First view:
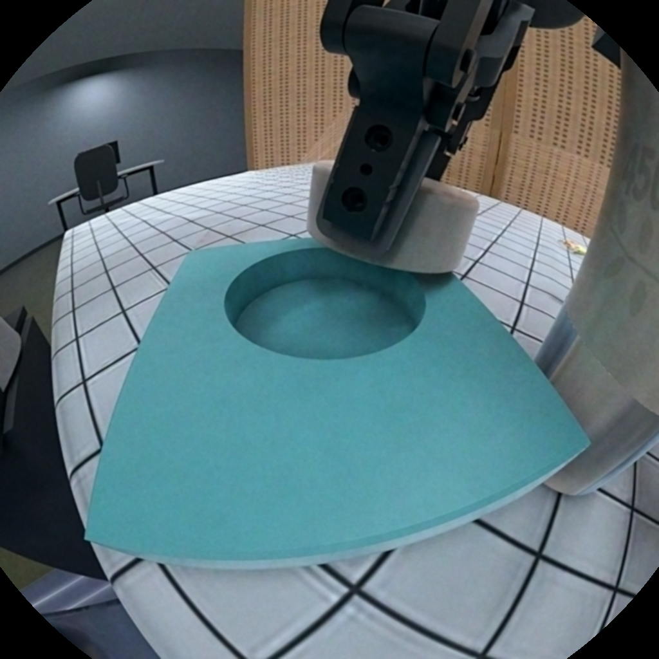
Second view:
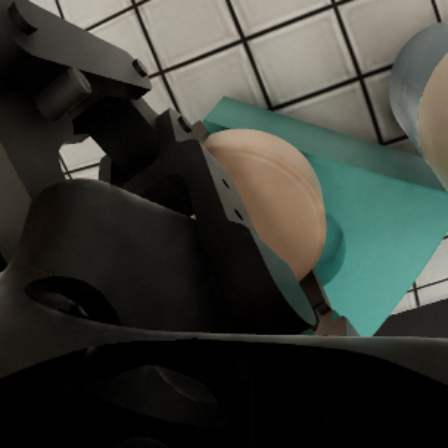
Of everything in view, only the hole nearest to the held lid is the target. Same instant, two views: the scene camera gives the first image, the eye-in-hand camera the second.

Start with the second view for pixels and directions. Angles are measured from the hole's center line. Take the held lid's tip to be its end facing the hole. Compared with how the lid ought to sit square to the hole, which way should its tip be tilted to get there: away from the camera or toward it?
Toward it

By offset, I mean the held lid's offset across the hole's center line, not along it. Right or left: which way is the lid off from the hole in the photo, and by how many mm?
Left, 17.5 mm

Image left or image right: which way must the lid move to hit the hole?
Image right

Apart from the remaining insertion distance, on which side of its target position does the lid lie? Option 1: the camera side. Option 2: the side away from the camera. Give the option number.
1

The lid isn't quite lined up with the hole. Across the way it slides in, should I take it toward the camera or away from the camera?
away

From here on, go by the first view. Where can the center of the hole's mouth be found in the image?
(325, 286)

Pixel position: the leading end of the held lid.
(385, 236)

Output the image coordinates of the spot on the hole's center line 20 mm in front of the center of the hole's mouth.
(325, 229)

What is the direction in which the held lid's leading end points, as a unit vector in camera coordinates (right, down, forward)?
[-0.13, 0.78, 0.61]

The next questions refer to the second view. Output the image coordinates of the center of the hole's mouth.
(273, 252)

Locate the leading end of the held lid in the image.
(243, 203)

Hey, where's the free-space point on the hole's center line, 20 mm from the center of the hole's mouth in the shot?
(269, 281)

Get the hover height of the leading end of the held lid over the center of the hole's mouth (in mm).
8.8 mm

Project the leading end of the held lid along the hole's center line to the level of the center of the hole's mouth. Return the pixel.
(247, 192)

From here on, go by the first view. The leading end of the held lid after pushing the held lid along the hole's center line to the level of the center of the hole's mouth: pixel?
(382, 256)
